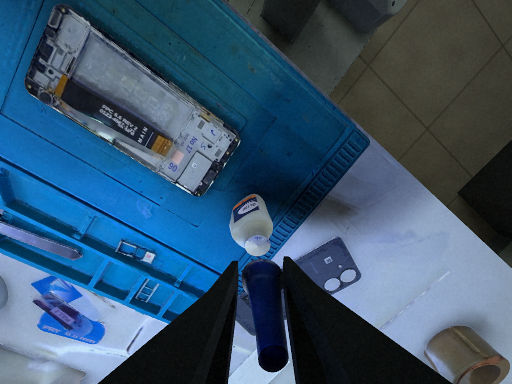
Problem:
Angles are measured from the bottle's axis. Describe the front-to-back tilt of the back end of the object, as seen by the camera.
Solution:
Leaning toward the camera
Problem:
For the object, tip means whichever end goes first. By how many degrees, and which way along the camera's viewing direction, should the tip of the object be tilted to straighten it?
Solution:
10° toward the camera
